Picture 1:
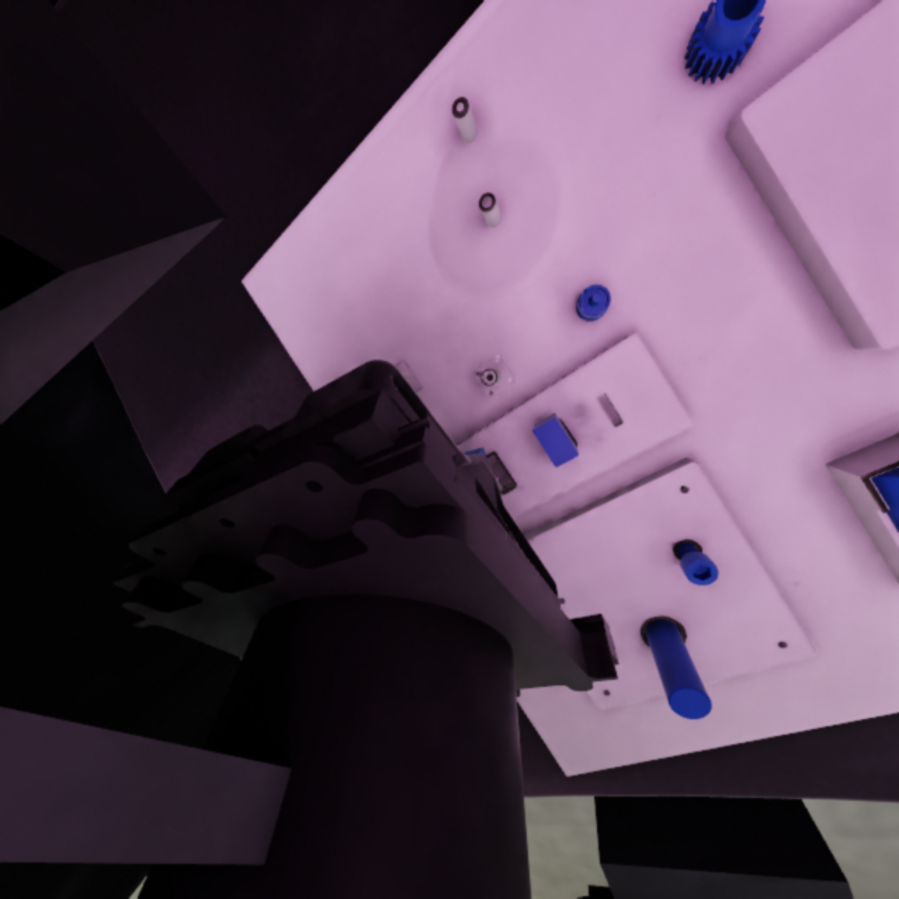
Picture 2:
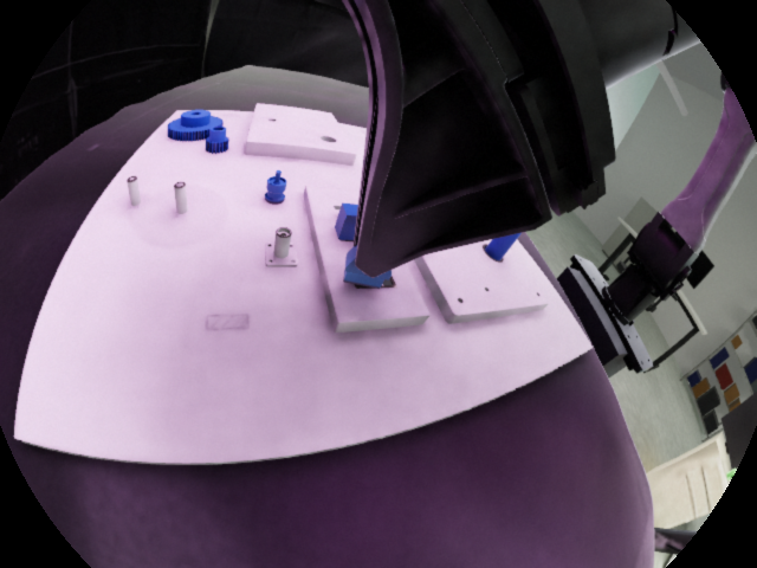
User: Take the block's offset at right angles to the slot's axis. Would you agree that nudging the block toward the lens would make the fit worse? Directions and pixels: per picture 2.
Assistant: Yes
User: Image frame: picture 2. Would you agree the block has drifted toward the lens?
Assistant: Yes
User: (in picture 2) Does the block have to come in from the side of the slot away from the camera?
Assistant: No
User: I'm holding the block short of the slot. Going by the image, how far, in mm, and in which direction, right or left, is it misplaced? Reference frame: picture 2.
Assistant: 5.3 mm, left
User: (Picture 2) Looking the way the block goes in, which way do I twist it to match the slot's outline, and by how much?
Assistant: Counterclockwise, 15.4°
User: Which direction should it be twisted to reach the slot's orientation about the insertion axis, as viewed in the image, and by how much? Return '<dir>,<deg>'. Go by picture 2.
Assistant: counterclockwise,15.4
